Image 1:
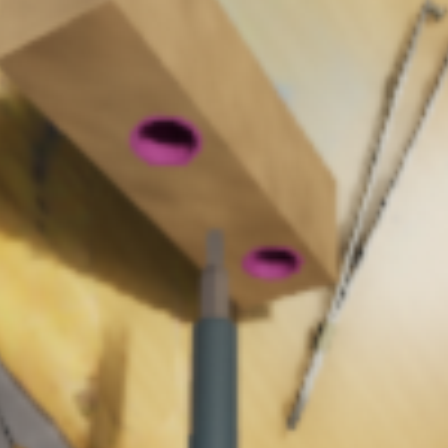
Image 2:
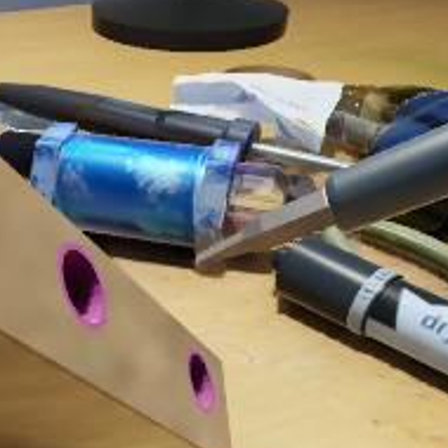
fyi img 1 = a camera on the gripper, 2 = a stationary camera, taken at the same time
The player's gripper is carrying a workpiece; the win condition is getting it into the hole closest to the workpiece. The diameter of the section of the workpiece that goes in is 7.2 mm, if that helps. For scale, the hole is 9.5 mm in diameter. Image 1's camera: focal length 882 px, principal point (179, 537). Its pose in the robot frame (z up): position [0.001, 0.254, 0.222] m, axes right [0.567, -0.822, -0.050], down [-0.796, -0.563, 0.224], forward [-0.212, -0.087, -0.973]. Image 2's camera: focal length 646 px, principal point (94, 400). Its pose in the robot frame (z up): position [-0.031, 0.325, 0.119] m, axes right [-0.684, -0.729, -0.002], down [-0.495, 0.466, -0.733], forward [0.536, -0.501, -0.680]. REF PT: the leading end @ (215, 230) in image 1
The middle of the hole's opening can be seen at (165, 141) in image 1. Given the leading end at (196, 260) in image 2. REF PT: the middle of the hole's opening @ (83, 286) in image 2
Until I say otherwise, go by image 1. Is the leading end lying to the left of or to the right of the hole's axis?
right

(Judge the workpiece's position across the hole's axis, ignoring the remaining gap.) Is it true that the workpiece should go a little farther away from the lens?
No

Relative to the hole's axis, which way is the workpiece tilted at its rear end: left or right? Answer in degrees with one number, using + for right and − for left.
1

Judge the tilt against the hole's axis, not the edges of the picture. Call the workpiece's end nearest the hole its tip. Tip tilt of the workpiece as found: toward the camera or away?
As found, the tip is tilted 2° away from the camera.

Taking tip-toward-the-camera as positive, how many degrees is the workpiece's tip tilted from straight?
-2 degrees

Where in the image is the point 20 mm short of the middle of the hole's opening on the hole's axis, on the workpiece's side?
(159, 254)

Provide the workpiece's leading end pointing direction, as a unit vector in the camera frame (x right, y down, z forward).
[0.02, -0.95, 0.31]

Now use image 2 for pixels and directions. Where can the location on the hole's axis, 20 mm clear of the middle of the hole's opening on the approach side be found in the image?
(236, 231)

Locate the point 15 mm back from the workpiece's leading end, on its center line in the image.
(311, 214)

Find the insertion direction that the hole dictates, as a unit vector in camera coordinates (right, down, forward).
[-0.85, 0.22, 0.48]

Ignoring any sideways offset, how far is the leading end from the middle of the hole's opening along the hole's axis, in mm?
12 mm

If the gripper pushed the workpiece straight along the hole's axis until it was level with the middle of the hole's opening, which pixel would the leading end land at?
(117, 288)

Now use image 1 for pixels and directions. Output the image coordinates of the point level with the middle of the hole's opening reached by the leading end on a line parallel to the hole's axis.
(217, 167)
